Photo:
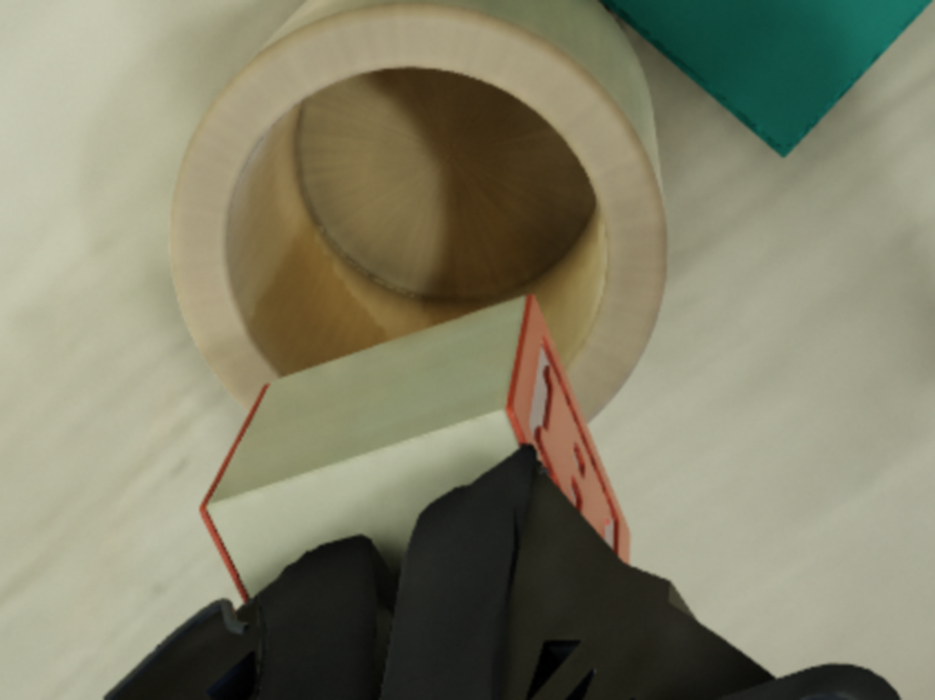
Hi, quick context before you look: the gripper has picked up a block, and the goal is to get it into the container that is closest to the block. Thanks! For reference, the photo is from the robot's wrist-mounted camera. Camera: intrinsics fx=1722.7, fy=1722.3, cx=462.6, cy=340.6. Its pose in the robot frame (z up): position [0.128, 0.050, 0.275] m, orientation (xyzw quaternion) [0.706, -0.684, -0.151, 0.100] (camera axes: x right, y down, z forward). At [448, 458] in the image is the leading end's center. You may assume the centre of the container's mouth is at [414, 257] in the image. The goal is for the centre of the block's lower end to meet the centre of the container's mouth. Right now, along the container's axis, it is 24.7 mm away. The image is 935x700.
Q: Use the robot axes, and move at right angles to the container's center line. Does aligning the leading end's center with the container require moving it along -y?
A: no
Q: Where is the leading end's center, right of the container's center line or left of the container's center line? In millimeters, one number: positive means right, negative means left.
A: 9
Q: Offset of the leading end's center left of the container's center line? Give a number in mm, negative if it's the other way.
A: -9
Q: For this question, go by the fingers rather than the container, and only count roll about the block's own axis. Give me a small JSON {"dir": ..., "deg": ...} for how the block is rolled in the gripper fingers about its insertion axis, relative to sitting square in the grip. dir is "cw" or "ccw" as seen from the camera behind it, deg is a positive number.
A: {"dir": "cw", "deg": 4}
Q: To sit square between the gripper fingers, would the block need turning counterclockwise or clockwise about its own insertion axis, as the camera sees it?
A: Counterclockwise
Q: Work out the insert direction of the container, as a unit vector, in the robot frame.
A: [0.00, 0.00, -1.00]
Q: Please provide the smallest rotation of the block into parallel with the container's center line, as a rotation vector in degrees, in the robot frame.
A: [1, 1, 0]
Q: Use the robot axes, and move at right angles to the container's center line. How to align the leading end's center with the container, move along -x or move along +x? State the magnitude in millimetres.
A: 14 mm +x
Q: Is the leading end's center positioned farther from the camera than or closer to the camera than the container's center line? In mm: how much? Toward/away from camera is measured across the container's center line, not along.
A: 12 mm farther
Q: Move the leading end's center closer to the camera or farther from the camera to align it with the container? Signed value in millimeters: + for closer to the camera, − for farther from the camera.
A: 12
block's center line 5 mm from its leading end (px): [443, 479]
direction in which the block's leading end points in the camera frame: [0.10, -0.37, 0.92]
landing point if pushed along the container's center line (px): [466, 372]
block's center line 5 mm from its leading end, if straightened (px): [444, 478]
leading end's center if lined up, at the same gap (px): [390, 330]
